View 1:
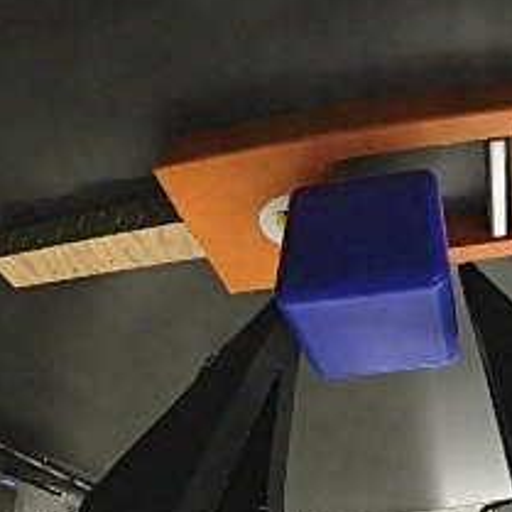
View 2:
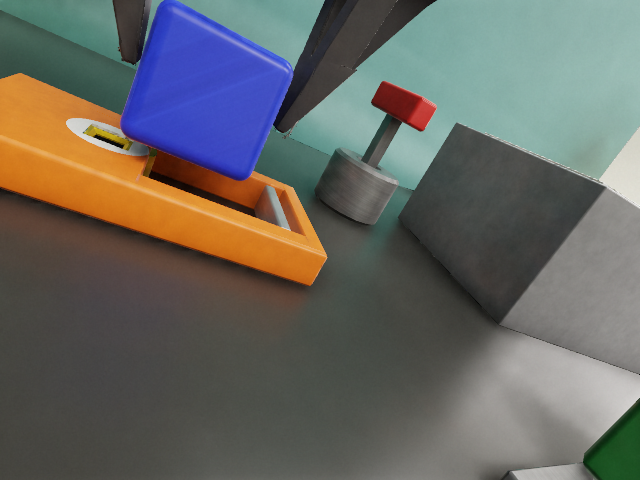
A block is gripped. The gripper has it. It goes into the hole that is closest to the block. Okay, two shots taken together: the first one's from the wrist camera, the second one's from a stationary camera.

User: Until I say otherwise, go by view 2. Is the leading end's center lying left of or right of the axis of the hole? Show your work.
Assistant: Leading end at [185, 150], hole at [226, 183]
Gap along the axis ≈ 5.3 mm
Pushed straight in, it lands at [180, 163]
Its miss has a component of 50.1 px left
Scale that way ≈ 2.95 px/mm
Offset = 50.1 / 2.95 = 17.0 mm
Answer: Left
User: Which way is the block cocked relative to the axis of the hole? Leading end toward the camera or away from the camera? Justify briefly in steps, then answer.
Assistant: If it were straight, the block would be seen about 74° from end-on
It's seen about 79° from end-on
Its back end leans 79 - 74 = 5° away from the camera, so its leading end points toward the camera
Answer: Toward
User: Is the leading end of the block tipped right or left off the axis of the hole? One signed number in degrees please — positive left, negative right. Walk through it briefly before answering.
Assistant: Leading end at [185, 150]
30 mm back along its center line: [218, 65]
If it were straight, that would be at [219, 66]
The difference has a component of 1.8 px left
At about 3.31 px/mm, that's 1.8 / 3.31 = 0.5 mm
Its back end leans asin(0.5 / 30) = 1° that way, so its leading end points right
Answer: -1
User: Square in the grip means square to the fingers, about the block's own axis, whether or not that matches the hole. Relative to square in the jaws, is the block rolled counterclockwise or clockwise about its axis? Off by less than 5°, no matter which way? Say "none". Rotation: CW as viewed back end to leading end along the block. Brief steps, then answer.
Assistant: Across its leading end, its midline runs from [126, 126] to [239, 171]
Square in the fingers, that would run from [126, 126] to [238, 171]
So it's rolled about 1° clockwise
Answer: none
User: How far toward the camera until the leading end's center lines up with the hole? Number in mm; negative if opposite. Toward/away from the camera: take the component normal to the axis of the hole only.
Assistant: -0.9
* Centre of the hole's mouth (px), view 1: [429, 203]
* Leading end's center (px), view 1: [373, 222]
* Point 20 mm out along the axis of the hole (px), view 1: [435, 256]
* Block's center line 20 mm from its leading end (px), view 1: [373, 274]
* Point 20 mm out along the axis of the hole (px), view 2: [249, 133]
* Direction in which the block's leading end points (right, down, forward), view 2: [-0.43, 0.86, 0.26]
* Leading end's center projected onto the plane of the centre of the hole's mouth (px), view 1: [373, 209]
